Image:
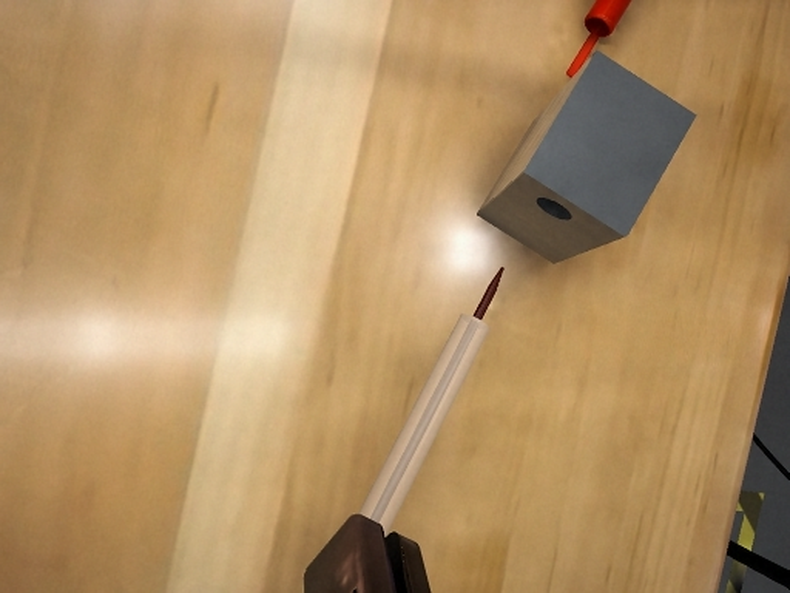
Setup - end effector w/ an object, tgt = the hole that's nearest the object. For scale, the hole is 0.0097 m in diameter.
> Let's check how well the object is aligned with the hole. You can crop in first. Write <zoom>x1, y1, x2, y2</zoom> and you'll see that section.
<zoom>400, 130, 630, 360</zoom>
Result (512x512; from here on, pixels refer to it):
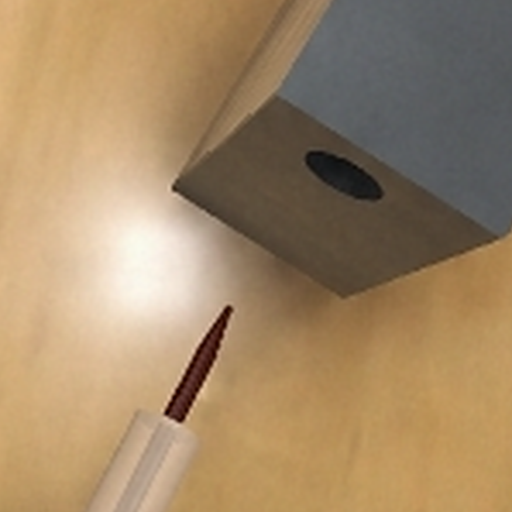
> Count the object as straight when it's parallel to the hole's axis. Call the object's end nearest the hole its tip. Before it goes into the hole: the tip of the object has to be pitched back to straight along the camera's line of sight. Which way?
Toward the lens
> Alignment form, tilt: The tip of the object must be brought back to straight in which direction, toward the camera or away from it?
The tip must be brought back 7° toward the camera.
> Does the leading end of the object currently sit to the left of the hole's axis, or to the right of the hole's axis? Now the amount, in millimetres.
3.4 mm left
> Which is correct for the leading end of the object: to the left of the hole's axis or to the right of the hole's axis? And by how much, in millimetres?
3.4 mm left
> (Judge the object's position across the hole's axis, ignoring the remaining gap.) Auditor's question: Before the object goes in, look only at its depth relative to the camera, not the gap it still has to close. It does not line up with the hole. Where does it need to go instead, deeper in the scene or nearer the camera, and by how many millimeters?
Nearer the camera, 5.6 mm
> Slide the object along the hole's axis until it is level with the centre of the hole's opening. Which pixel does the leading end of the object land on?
(307, 176)
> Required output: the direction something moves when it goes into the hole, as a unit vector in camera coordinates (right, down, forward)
[0.52, -0.85, 0.12]
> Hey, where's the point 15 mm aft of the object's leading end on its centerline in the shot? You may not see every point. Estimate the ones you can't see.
(171, 420)
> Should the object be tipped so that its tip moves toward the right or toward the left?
Its tip should move toward the right.
